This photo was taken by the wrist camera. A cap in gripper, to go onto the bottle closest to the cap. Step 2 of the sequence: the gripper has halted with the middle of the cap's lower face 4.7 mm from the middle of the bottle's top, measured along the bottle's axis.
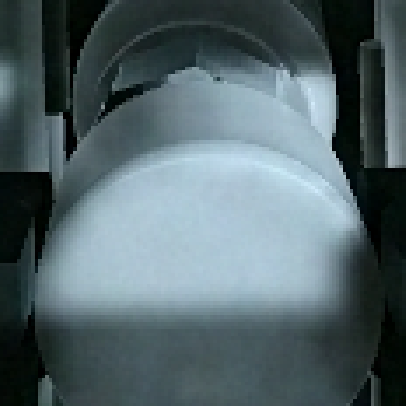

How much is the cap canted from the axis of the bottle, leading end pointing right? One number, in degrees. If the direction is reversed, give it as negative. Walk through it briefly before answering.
Leading end at (203, 223)
10 mm back along its center line: (207, 286)
If it were straight, that would be at (195, 286)
The difference has a component of 12.4 px right
At about 11.51 px/mm, that's 12.4 / 11.51 = 1.1 mm
Its back end leans asin(1.1 / 10) = 6° that way, so its leading end points left
Final answer: -6

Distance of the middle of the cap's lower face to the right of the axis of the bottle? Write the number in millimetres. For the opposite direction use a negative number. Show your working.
Leading end at (203, 223), bottle at (189, 180)
Gap along the axis ≈ 4.7 mm
Pushed straight on, it lands at (206, 199)
Its miss has a component of 19.2 px right
Scale that way ≈ 9.69 px/mm
Offset = 19.2 / 9.69 = 2.0 mm
Final answer: 2.0

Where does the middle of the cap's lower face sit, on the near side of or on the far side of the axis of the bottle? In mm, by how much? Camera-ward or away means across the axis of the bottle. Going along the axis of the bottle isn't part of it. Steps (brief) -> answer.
Leading end at (203, 223), bottle at (189, 180)
Gap along the axis ≈ 4.7 mm
Pushed straight on, it lands at (206, 199)
Its miss has a component of 15.6 px to the far side
Scale that way ≈ 9.14 px/mm
Offset = 15.6 / 9.14 = 1.7 mm
Final answer: 1.7 mm to the far side

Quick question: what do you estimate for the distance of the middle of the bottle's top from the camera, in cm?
10.0 cm

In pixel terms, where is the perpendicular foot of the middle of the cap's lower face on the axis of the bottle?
(185, 203)
